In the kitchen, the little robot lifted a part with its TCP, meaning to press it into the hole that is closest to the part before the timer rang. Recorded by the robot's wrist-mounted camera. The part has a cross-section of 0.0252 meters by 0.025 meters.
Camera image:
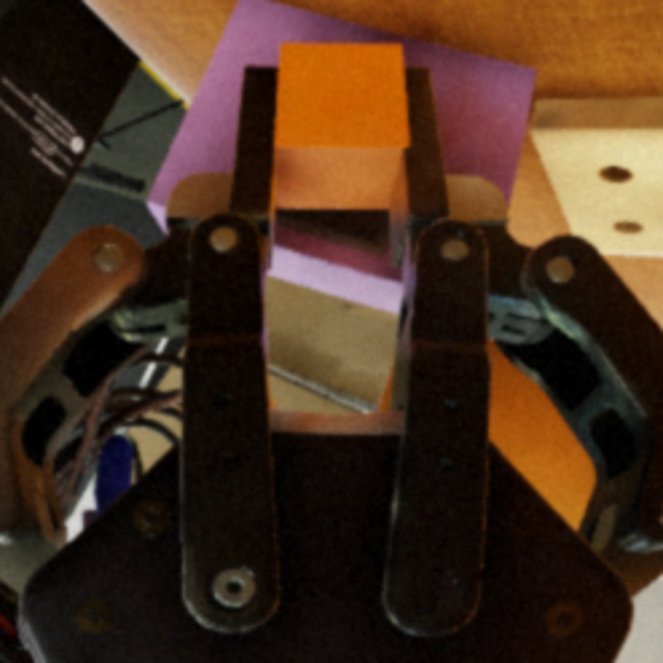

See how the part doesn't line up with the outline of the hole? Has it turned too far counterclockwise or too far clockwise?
counterclockwise
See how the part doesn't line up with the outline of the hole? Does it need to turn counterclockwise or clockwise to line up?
clockwise
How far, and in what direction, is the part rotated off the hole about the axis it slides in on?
17 degrees counterclockwise
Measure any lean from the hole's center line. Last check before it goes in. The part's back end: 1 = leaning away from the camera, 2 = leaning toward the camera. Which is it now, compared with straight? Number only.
1
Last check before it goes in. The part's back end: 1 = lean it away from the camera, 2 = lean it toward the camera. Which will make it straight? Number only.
2
